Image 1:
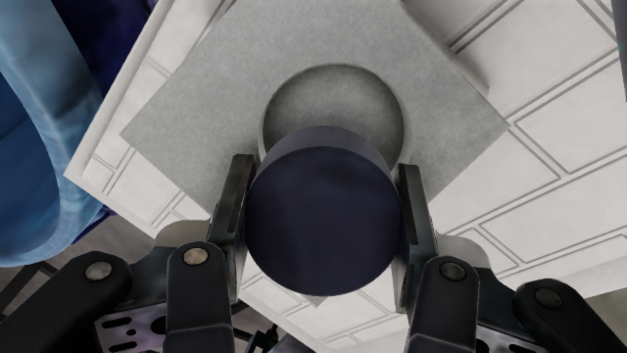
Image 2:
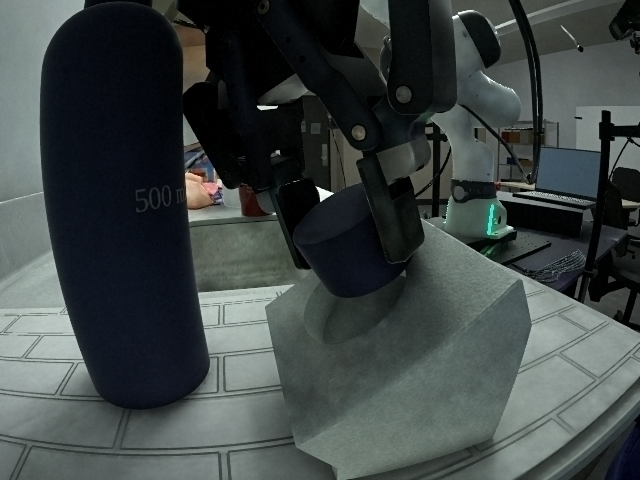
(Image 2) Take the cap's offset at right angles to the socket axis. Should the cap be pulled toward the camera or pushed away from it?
pulled

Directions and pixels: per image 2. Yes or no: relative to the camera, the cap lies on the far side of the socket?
Yes

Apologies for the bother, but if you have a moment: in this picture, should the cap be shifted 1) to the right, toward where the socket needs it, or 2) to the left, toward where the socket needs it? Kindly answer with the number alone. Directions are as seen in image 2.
2

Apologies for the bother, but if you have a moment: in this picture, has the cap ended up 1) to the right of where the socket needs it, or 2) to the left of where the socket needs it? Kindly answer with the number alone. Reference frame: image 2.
1

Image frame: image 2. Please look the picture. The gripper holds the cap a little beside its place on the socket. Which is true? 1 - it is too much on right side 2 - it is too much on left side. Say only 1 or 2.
1

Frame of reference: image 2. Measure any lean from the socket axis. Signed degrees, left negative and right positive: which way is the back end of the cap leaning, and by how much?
+3°
